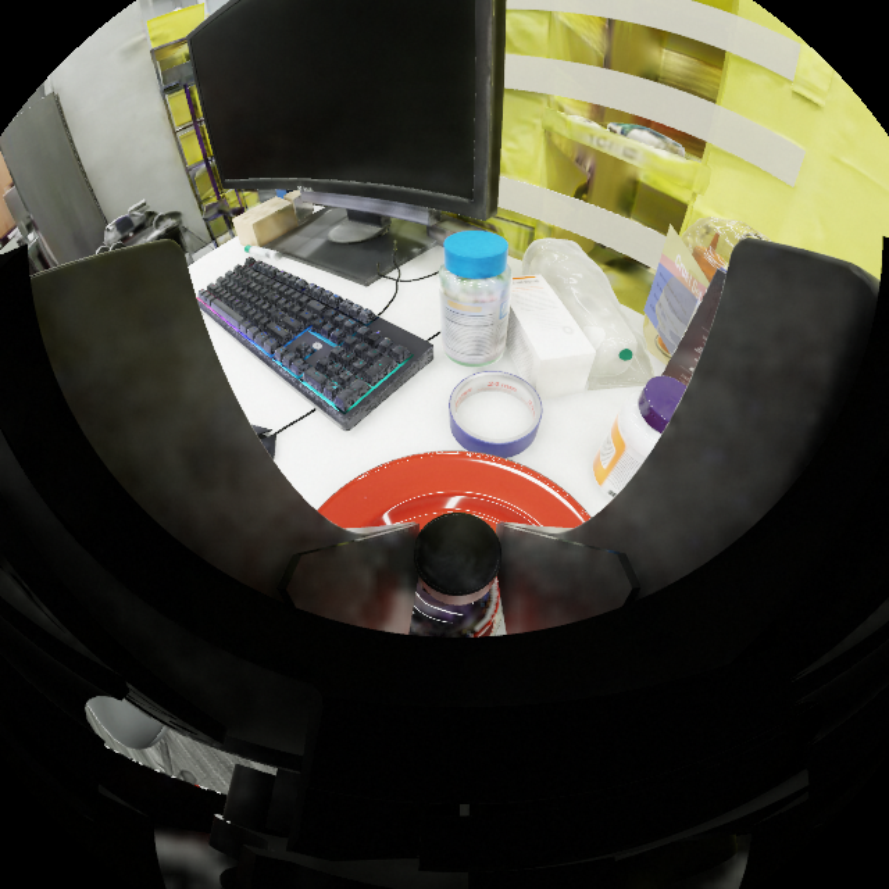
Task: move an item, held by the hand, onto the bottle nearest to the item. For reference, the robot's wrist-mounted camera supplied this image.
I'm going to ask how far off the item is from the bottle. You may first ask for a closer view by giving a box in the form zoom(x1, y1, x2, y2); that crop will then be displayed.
zoom(360, 460, 550, 650)
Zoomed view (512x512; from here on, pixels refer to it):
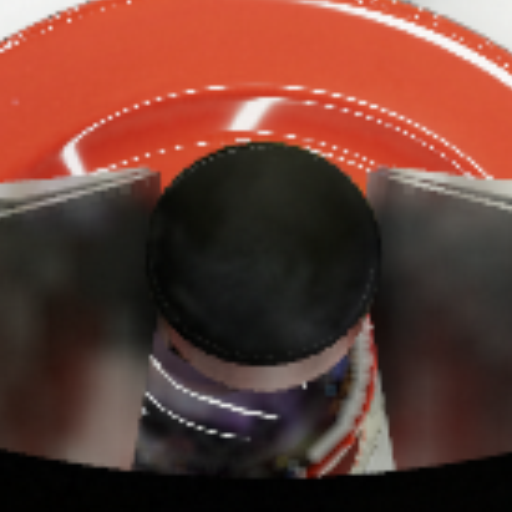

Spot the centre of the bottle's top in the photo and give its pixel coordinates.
[209, 314]

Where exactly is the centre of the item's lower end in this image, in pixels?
[263, 289]

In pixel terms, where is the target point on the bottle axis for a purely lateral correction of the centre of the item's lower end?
[199, 268]

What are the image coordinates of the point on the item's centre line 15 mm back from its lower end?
[264, 259]

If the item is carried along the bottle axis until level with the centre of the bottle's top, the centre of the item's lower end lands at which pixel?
[263, 331]

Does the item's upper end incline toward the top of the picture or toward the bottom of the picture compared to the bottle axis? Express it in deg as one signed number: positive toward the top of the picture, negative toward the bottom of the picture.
-1

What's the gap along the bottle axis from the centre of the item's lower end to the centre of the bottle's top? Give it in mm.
Hard to tell when looking along the axis: probably 16 to 33 mm. A look from the side would help.

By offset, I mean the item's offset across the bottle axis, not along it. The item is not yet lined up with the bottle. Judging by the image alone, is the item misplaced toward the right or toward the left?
Toward the right

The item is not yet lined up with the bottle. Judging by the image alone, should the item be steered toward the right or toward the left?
Toward the left

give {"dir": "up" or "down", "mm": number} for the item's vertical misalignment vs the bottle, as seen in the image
{"dir": "down", "mm": 2.9}

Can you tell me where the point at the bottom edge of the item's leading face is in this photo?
[264, 393]
